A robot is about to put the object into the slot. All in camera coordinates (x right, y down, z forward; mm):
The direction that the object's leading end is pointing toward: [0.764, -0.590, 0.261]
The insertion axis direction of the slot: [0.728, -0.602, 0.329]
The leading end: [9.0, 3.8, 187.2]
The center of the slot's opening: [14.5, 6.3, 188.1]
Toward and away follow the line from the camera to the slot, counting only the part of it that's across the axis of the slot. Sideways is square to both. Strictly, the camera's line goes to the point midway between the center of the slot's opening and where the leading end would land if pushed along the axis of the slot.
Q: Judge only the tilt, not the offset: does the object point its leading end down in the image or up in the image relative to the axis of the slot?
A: Down
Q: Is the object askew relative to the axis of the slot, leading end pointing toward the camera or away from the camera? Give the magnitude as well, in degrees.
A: Toward, 4°
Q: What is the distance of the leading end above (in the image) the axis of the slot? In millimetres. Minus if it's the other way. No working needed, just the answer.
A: 5.4
